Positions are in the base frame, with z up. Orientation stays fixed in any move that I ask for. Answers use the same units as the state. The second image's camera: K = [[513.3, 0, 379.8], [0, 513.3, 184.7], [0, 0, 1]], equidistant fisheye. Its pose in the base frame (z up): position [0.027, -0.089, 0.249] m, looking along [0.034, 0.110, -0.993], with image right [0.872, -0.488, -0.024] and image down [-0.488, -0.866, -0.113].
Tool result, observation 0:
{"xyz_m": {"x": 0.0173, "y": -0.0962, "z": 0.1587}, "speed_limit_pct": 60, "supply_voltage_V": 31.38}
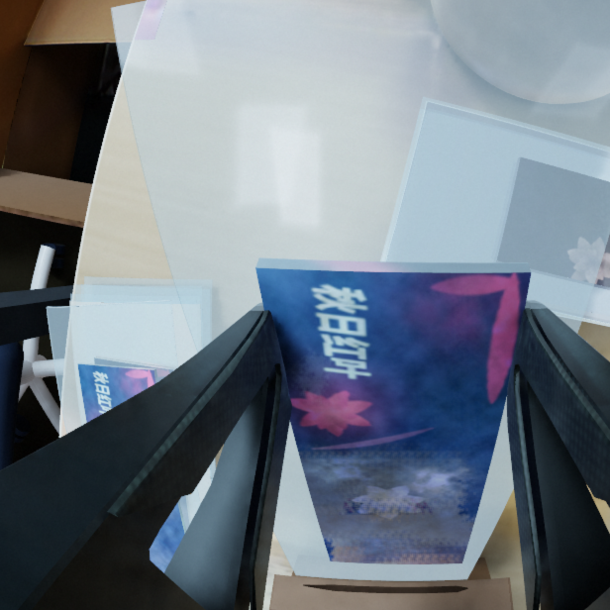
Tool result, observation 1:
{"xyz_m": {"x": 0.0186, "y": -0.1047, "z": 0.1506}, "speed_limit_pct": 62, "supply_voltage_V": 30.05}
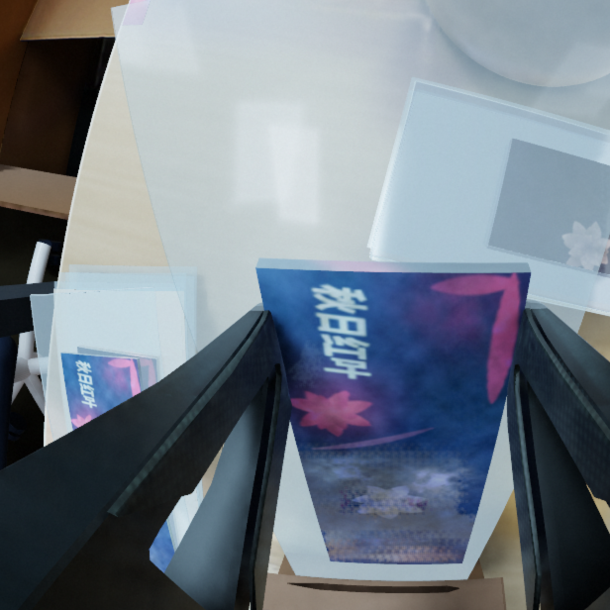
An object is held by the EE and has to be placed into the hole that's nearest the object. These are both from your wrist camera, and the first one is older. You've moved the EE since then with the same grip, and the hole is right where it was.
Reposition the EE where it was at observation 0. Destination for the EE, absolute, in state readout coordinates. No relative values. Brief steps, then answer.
Now at {"x": 0.0186, "y": -0.1047, "z": 0.1506}
Move by {"x": -0.0013, "y": 0.0085, "z": 0.0081}
x: 0.0186 - 0.0013 = 0.0173
y: -0.1047 + 0.0085 = -0.0962
z: 0.1506 + 0.0081 = 0.1587
=> {"x": 0.0173, "y": -0.0962, "z": 0.1587}
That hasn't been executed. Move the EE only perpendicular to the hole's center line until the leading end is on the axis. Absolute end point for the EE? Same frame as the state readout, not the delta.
{"x": 0.0150, "y": -0.1038, "z": 0.1521}
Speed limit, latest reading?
62%
